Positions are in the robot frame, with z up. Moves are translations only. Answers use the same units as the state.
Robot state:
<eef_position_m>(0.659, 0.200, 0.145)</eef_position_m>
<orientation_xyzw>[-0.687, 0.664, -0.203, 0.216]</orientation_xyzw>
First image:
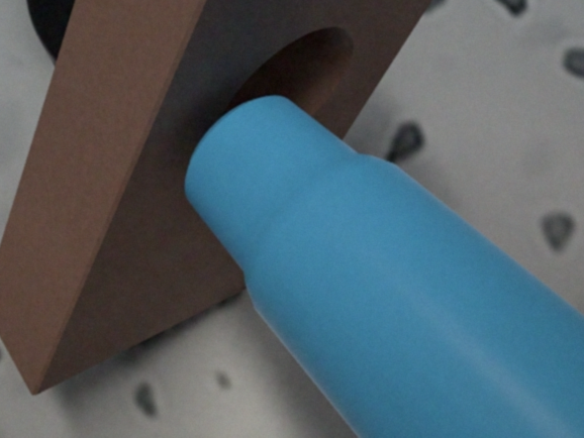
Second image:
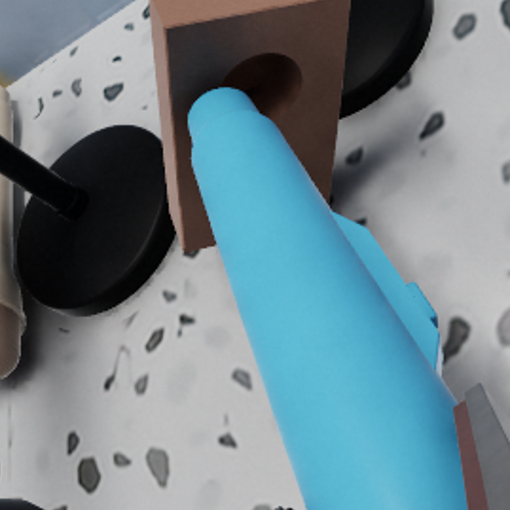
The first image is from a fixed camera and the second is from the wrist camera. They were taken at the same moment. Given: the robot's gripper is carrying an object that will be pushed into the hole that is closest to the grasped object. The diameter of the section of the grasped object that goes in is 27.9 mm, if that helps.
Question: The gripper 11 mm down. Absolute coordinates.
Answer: (0.659, 0.200, 0.134)
